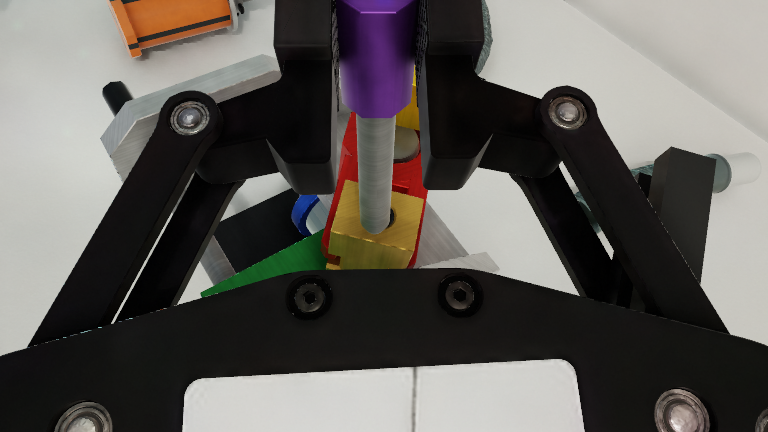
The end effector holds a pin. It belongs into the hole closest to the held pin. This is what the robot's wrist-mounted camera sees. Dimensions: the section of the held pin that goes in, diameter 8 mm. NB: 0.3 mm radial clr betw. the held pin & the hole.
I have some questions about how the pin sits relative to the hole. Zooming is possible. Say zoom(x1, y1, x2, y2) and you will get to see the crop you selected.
zoom(320, 180, 440, 300)
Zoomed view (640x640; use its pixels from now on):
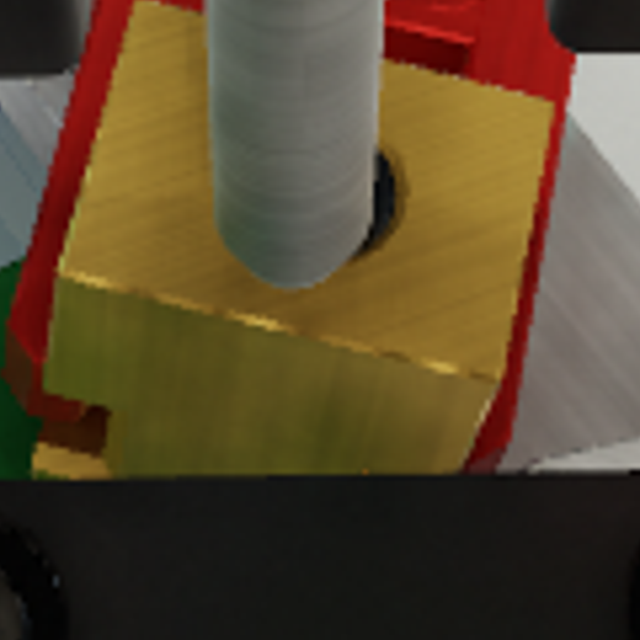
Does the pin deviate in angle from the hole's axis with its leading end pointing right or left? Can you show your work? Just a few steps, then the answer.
Leading end at [292, 247]
20 mm back along its center line: [294, 33]
If it were straight, that would be at [349, 38]
The difference has a component of 54.4 px left
At about 21.95 px/mm, that's 54.4 / 21.95 = 2.5 mm
Its top leans asin(2.5 / 20) = 7° that way, so its leading end points right
Final answer: Right
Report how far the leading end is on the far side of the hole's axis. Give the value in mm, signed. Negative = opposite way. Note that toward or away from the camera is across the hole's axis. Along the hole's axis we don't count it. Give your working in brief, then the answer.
Leading end at [292, 247], hole at [314, 185]
Gap along the axis ≈ 3.8 mm
Pushed straight in, it lands at [282, 281]
Its miss has a component of 101.3 px towards the camera
Scale that way ≈ 16.28 px/mm
Offset = 101.3 / 16.28 = 6.2 mm
Final answer: -6.2
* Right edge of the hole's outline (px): [394, 207]
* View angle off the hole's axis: 31°
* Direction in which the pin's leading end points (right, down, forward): [-0.02, 0.51, 0.86]
